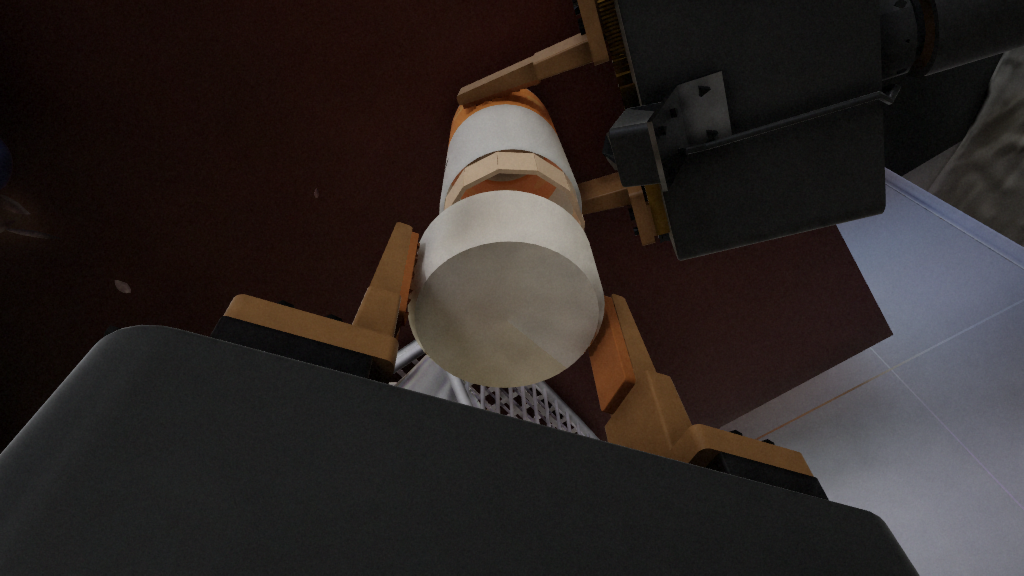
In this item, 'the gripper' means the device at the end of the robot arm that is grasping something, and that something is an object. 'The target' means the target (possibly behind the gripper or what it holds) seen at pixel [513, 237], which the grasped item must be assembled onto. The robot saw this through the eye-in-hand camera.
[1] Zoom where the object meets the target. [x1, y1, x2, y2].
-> [360, 100, 670, 410]
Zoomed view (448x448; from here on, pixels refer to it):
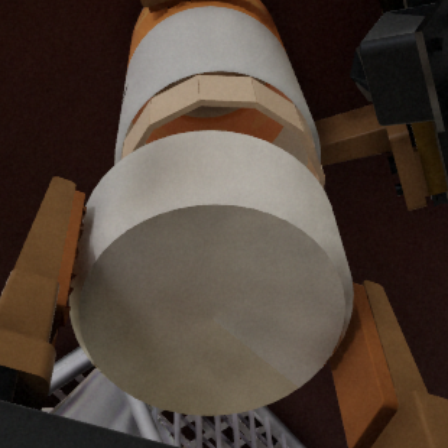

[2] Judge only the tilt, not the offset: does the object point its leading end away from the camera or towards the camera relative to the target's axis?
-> Towards

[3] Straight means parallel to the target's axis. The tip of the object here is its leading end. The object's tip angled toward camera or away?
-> toward

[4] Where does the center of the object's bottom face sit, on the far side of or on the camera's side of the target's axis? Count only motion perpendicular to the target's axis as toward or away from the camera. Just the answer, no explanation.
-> Camera's side

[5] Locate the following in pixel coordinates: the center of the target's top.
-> [222, 198]

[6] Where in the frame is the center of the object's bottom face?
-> [208, 247]

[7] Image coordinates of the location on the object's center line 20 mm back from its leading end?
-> [211, 308]

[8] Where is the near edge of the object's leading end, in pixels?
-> [196, 130]

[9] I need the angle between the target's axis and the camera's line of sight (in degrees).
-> 25°

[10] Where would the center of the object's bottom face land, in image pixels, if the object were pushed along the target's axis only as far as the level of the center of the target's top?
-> [204, 188]

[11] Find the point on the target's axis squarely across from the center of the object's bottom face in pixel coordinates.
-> [228, 258]

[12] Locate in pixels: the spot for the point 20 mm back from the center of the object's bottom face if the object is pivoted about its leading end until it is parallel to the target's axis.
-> [212, 300]
